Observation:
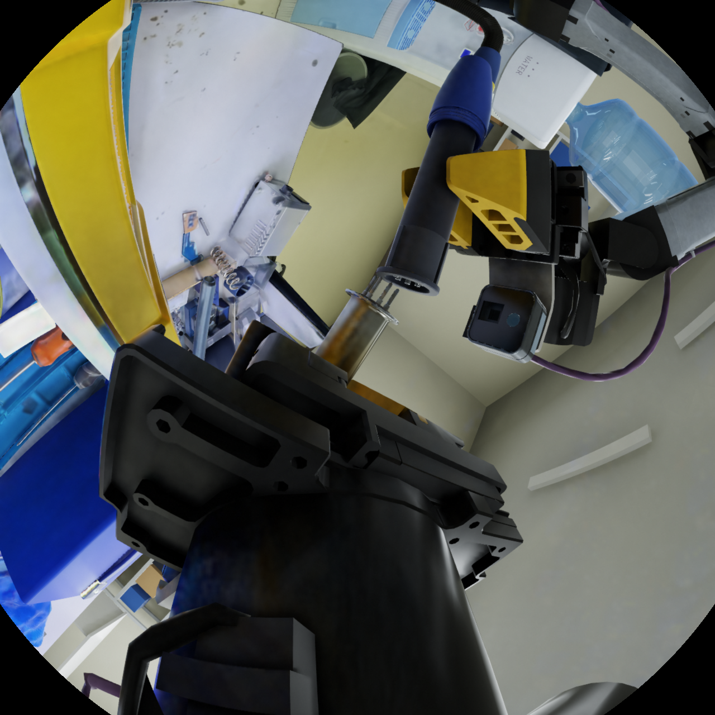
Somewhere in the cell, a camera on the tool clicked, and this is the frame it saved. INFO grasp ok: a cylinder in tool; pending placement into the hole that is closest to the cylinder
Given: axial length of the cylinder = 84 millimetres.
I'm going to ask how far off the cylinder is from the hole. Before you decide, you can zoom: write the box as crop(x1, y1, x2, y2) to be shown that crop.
crop(300, 250, 450, 400)
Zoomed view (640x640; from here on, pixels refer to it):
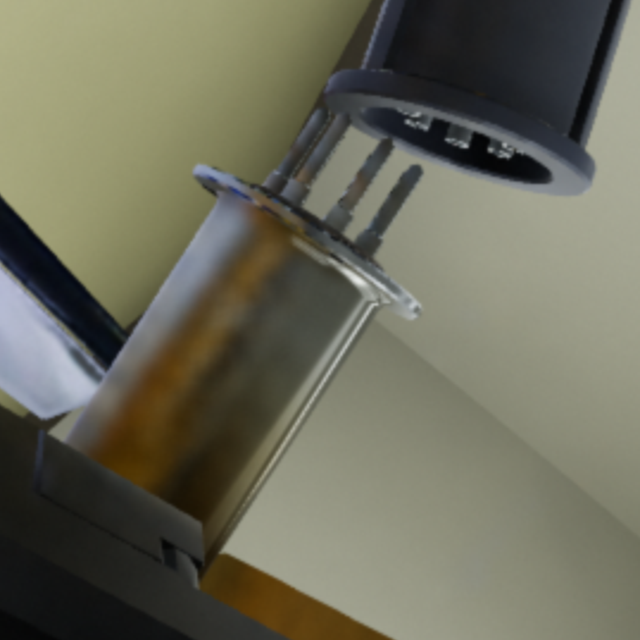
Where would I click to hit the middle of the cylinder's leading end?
(373, 140)
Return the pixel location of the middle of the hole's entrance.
(455, 145)
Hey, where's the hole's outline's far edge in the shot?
(447, 161)
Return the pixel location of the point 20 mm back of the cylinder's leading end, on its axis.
(272, 294)
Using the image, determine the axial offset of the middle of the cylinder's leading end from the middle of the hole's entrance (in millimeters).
2 mm
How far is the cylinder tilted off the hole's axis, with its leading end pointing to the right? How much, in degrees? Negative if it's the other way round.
14
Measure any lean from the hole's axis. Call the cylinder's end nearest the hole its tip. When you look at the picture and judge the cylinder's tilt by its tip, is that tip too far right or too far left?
The tip is too far right.
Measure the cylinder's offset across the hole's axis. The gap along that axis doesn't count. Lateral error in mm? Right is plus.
-8 mm
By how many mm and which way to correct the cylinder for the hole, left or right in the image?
8 mm right
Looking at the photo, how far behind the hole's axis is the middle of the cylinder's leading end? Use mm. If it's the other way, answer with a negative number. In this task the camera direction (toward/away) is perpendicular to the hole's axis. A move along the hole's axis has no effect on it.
2
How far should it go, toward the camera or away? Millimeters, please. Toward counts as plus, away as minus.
+2 mm
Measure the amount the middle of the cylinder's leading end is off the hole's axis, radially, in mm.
9 mm
